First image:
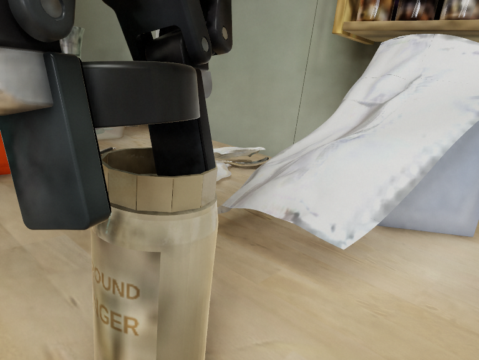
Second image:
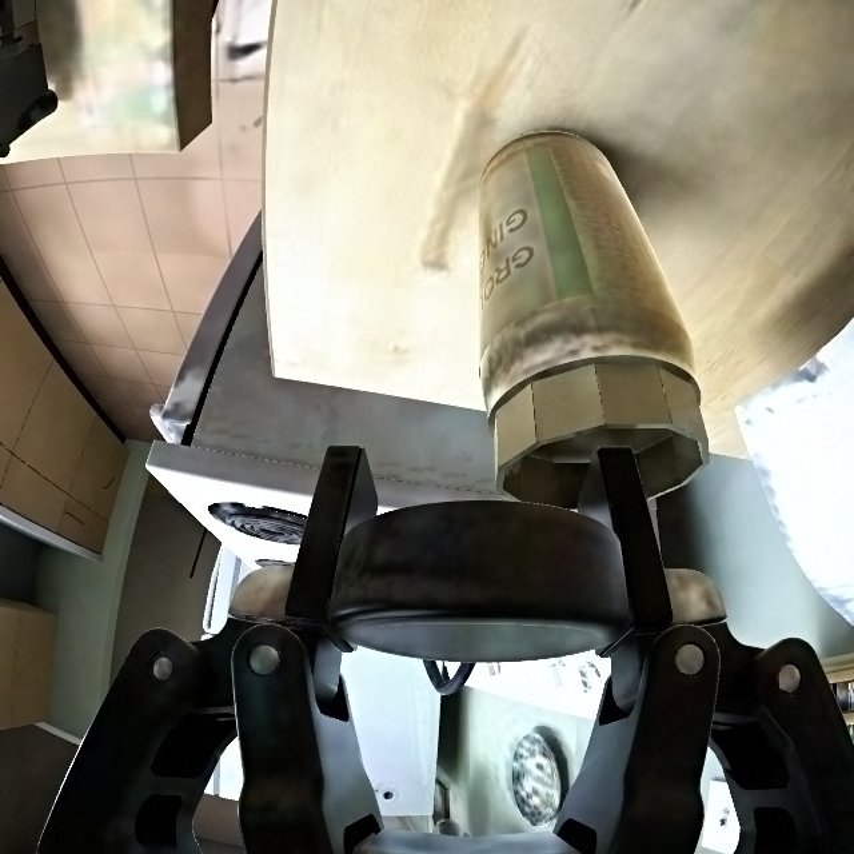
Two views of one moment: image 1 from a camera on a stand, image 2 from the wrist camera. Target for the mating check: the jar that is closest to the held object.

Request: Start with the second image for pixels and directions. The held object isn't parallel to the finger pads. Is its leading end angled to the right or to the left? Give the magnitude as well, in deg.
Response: 0 deg
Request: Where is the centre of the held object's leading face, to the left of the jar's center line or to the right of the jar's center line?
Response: Left
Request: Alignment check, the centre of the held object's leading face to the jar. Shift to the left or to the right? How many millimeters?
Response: Right, 23 mm
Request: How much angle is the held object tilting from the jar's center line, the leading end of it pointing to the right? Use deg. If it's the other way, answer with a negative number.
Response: -2
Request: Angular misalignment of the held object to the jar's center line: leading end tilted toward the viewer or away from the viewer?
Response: Away
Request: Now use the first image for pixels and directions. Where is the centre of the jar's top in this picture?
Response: x=160, y=160
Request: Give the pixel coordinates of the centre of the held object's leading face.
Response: x=118, y=123
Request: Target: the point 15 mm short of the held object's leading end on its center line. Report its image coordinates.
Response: x=110, y=70
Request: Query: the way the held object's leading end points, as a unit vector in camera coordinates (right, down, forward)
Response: [0.07, 0.97, 0.21]
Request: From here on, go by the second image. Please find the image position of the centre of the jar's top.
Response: x=603, y=477
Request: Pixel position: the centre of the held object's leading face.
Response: x=480, y=562
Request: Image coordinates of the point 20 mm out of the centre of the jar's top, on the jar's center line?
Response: x=612, y=582
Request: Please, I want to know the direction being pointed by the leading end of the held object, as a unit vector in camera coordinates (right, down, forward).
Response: [0.07, -0.77, 0.63]
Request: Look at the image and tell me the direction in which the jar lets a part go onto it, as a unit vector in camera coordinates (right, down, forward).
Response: [0.05, -0.88, 0.48]
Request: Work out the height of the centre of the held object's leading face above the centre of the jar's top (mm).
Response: 16 mm
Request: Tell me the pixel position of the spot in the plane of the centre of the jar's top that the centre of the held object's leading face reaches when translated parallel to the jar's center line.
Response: x=481, y=480
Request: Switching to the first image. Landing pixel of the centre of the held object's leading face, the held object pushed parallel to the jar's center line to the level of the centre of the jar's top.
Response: x=117, y=174
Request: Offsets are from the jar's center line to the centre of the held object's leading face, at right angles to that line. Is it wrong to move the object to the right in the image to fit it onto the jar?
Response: No
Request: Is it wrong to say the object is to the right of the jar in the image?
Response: Yes
